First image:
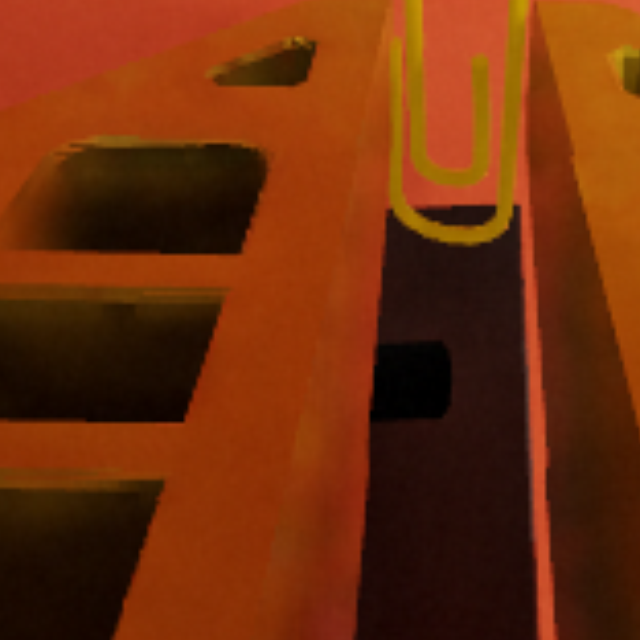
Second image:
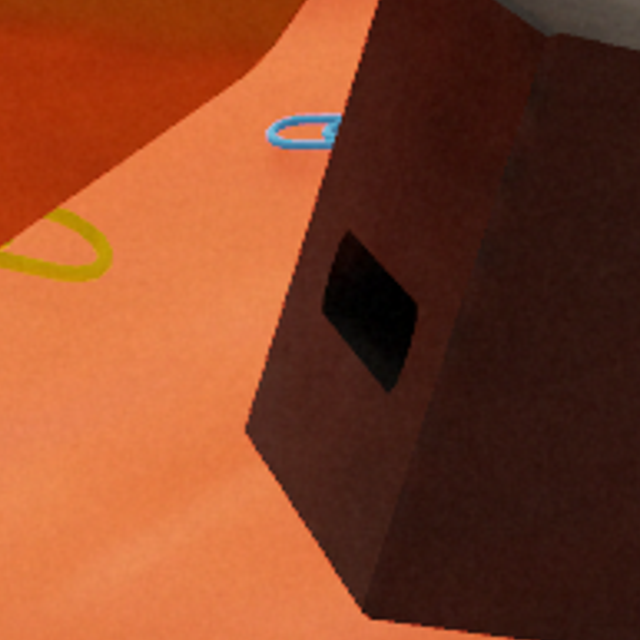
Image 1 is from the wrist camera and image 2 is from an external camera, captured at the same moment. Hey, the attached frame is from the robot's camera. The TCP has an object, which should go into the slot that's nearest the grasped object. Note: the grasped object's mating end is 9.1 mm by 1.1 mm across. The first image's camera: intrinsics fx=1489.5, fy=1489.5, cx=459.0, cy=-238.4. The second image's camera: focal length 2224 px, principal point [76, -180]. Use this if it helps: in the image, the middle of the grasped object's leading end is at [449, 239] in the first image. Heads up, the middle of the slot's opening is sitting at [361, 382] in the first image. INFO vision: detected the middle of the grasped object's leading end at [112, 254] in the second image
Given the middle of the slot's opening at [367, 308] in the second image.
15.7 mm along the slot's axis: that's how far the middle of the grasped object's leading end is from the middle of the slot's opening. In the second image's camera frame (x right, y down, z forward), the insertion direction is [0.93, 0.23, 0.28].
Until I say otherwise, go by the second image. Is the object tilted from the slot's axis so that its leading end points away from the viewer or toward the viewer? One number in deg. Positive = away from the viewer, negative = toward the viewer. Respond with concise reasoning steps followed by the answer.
If it were straight, the object would be seen about 70° from end-on
It's seen about 73° from end-on
Its tail end leans 73 - 70 = 3° away from the viewer, so its leading end points toward the viewer
=> -3
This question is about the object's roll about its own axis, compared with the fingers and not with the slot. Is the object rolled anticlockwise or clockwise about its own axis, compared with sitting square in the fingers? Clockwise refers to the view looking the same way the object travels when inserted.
Clockwise
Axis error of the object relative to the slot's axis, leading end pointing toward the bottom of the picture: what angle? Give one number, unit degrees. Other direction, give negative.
2
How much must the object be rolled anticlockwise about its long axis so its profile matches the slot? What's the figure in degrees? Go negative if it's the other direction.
10
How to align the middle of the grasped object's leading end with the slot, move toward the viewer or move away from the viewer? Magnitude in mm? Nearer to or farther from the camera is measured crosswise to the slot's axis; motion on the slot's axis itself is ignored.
8.1 mm toward
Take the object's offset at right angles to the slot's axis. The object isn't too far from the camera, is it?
Yes, it is.
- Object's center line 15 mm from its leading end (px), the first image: [450, 113]
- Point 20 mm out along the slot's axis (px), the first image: [334, 237]
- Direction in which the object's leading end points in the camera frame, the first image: [-0.01, 0.76, 0.65]
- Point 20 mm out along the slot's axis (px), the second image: [91, 258]
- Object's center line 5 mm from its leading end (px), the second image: [44, 239]
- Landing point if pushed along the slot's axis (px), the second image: [318, 292]
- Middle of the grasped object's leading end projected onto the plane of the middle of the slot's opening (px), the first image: [461, 351]
